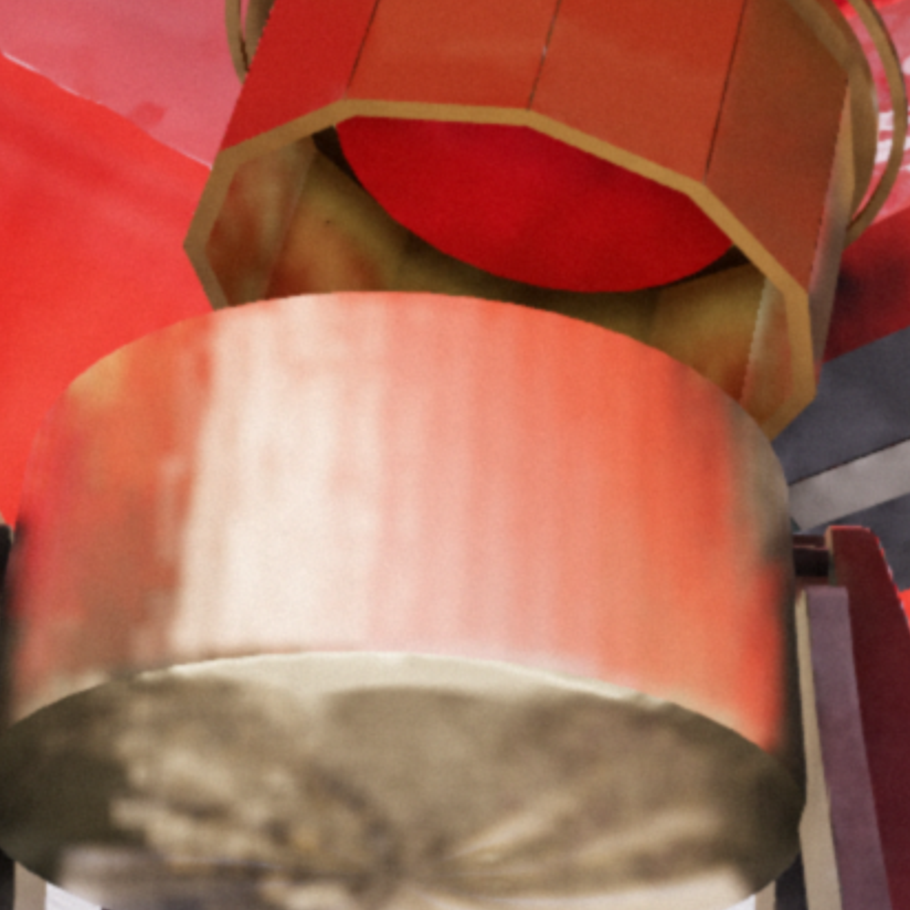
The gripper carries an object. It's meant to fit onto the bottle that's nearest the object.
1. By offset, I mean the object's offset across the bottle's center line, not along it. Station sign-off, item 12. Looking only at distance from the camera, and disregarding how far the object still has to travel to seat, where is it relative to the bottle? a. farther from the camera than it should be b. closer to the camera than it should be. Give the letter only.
a

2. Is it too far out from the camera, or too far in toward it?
Too far out from the camera, 4 mm.

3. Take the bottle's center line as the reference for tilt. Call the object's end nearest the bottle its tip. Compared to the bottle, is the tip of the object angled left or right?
Left.

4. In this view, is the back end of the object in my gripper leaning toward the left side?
No

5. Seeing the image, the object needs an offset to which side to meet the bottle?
The right

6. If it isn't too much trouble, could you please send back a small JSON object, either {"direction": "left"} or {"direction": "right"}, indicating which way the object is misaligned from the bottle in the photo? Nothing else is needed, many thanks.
{"direction": "left"}

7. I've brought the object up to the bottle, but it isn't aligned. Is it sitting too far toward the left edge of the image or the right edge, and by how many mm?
The left edge, 2 mm
